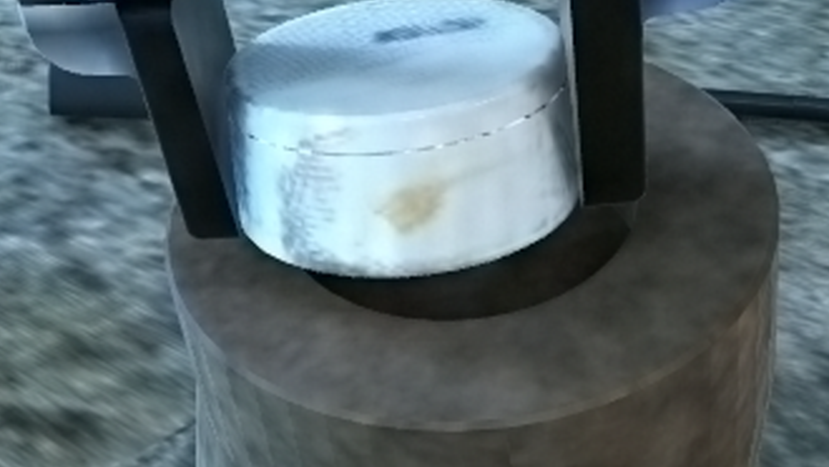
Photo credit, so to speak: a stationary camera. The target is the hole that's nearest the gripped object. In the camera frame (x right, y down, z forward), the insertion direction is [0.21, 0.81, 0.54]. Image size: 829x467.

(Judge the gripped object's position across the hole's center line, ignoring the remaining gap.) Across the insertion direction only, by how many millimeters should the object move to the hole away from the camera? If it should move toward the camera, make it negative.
+4 mm
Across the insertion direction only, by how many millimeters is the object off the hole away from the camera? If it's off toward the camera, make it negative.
-4 mm
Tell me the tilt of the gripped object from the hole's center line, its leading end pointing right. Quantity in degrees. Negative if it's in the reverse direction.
-1
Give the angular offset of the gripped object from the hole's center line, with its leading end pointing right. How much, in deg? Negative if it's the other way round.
-1
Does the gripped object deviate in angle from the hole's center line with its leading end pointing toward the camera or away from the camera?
Toward
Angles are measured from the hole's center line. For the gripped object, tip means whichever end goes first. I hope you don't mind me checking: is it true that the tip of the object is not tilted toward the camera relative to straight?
No
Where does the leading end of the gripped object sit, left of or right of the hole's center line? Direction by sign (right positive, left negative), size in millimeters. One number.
-6
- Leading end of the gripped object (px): (406, 194)
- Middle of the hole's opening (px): (454, 197)
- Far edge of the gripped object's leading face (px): (398, 127)
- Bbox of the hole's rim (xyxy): [282, 94, 637, 320]
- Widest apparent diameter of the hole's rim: 355 px
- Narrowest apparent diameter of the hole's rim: 224 px
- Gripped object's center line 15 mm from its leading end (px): (392, 80)
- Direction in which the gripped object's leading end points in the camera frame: [0.17, 0.92, 0.35]
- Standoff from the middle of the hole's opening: 5 mm
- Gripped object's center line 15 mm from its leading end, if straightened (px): (391, 94)
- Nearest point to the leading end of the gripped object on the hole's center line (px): (450, 166)
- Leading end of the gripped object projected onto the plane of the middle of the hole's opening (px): (411, 224)
